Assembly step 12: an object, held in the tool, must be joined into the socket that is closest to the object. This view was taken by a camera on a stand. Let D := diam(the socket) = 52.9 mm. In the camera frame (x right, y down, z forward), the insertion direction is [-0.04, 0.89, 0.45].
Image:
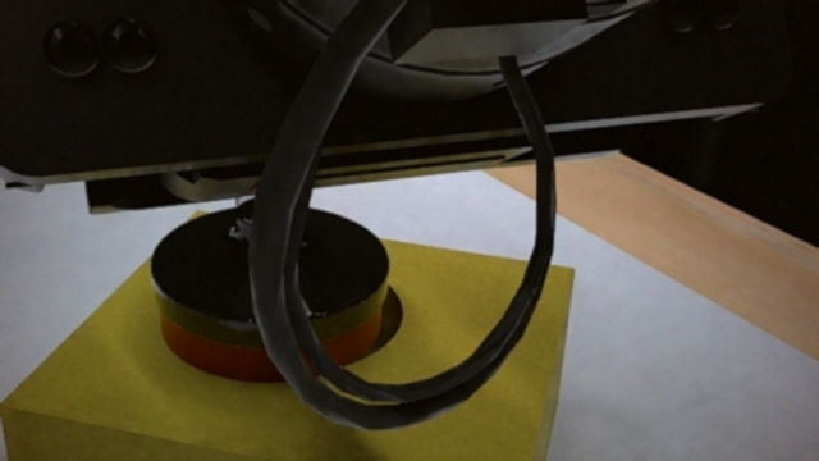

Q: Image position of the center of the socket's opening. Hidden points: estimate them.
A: [289, 309]
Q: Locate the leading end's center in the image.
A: [271, 318]
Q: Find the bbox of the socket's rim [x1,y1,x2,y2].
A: [173, 255, 403, 375]
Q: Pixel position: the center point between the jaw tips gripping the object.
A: [260, 71]
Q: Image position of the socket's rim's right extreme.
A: [402, 306]
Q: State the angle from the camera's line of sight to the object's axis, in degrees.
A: 57.1
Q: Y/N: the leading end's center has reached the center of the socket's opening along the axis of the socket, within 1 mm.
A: yes
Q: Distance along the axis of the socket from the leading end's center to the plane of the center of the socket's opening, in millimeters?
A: 0.9 mm
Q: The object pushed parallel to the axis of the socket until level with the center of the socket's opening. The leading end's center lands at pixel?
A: [271, 321]
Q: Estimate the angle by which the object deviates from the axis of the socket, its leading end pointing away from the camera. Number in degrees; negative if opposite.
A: 1.2
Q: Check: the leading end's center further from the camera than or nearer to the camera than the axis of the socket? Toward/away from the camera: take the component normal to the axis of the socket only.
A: nearer
